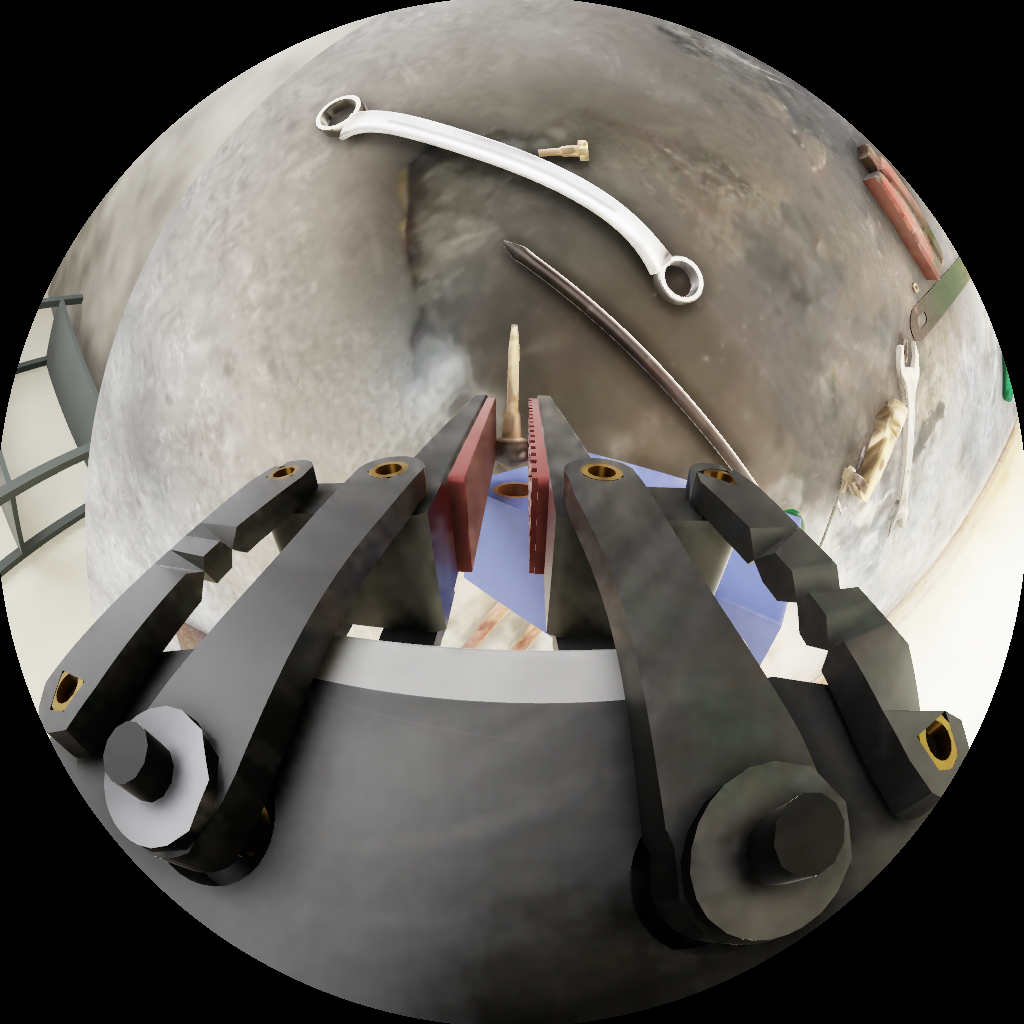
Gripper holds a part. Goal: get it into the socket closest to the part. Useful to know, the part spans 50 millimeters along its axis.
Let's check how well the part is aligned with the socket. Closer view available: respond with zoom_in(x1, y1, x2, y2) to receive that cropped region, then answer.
zoom_in(430, 370, 630, 570)
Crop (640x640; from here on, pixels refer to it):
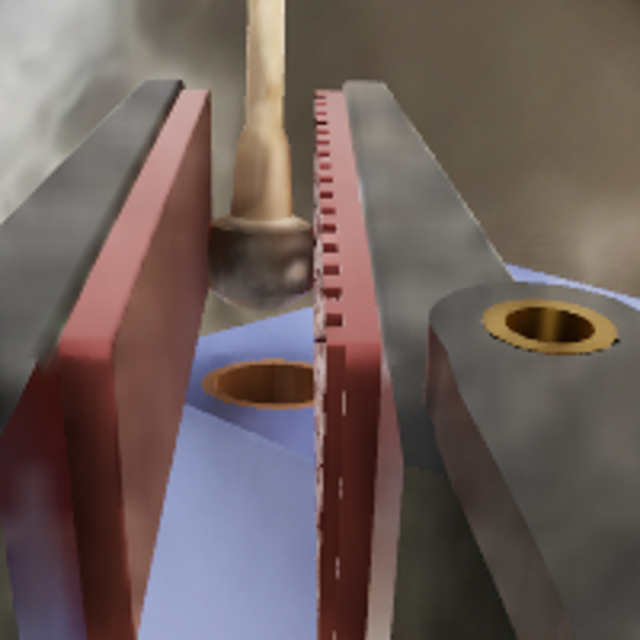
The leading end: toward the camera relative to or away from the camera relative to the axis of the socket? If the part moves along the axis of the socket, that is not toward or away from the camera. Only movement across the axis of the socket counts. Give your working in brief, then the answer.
Leading end at [259, 302], socket at [276, 383]
Gap along the axis ≈ 8.6 mm
Pushed straight in, it lands at [258, 374]
Its miss has a component of 8.4 px away from the camera
Scale that way ≈ 3.06 px/mm
Offset = 8.4 / 3.06 = 2.7 mm
Answer: away
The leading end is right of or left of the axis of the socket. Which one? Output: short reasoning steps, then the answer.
Leading end at [259, 302], socket at [276, 383]
Gap along the axis ≈ 8.6 mm
Pushed straight in, it lands at [258, 374]
Its miss has a component of 17.8 px left
Scale that way ≈ 8.79 px/mm
Offset = 17.8 / 8.79 = 2.0 mm
Answer: left
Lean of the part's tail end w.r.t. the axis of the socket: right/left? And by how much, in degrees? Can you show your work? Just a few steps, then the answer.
Leading end at [259, 302]
30 mm back along its center line: [266, 34]
If it were straight, that would be at [263, 34]
The difference has a component of 2.7 px right
At about 9.45 px/mm, that's 2.7 / 9.45 = 0.3 mm
Its tail end leans asin(0.3 / 30) = 1° that way, so its leading end points left
Answer: right, 1 deg
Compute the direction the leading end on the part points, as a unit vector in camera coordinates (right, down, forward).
[-0.03, 0.92, 0.40]
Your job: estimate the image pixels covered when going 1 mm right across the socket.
8.9
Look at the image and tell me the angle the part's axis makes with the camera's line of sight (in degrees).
74 deg
